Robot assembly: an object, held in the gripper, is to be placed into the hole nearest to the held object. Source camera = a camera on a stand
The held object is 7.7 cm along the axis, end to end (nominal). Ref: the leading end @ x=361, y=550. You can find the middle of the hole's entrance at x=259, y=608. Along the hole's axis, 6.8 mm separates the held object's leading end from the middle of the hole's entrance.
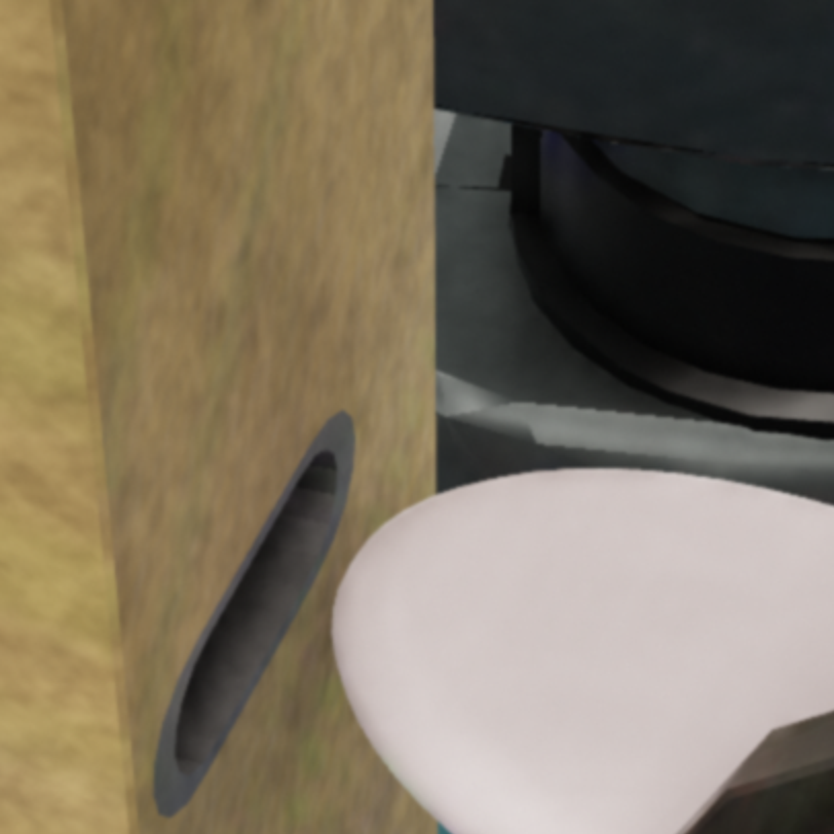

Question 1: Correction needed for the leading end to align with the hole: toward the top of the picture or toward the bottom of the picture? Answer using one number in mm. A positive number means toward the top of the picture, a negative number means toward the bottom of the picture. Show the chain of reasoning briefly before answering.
Leading end at x=361, y=550, hole at x=259, y=608
Gap along the axis ≈ 6.8 mm
Pushed straight in, it lands at x=283, y=535
Its miss has a component of 76.2 px toward the top of the picture
Scale that way ≈ 12.15 px/mm
Offset = 76.2 / 12.15 = 6.3 mm
Answer: -6.3
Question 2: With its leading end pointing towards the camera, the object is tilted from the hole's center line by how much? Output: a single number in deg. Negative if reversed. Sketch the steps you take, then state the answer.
If it were straight, the object would be seen about 74° from end-on
It's seen about 71° from end-on
Its back end leans 74 - 71 = 3° nearer to the camera, so its leading end points further from the camera
Answer: -3
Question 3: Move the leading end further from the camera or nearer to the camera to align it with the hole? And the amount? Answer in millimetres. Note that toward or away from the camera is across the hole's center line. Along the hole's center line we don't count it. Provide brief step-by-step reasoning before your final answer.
Leading end at x=361, y=550, hole at x=259, y=608
Gap along the axis ≈ 6.8 mm
Pushed straight in, it lands at x=283, y=535
Its miss has a component of 8.8 px further from the camera
Scale that way ≈ 3.58 px/mm
Offset = 8.8 / 3.58 = 2.5 mm
Answer: 2.5 mm nearer
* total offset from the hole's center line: 6.7 mm
